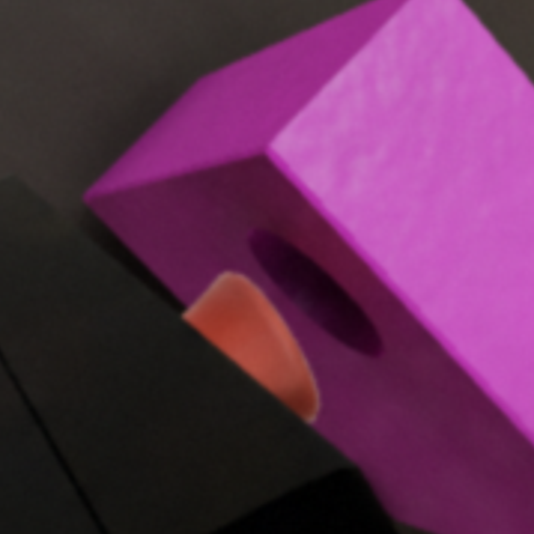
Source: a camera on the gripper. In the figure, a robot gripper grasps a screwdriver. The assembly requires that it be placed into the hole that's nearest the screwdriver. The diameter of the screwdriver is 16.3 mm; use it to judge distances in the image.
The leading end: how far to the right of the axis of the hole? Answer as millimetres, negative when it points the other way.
0.5
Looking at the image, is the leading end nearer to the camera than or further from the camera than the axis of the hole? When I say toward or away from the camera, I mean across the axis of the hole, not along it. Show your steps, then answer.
Leading end at [275, 343], hole at [314, 293]
Gap along the axis ≈ 7.1 mm
Pushed straight in, it lands at [324, 290]
Its miss has a component of 8.8 px nearer to the camera
Scale that way ≈ 2.57 px/mm
Offset = 8.8 / 2.57 = 3.4 mm
Answer: Nearer
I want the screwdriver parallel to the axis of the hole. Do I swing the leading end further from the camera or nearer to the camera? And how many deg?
Nearer, 1 degree
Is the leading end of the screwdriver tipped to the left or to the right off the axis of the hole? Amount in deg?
Right, 16 degrees
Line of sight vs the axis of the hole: 76 degrees
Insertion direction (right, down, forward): [0.66, -0.71, 0.22]
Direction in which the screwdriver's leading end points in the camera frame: [0.83, -0.50, 0.24]
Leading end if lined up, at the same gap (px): [266, 345]
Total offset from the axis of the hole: 3.5 mm
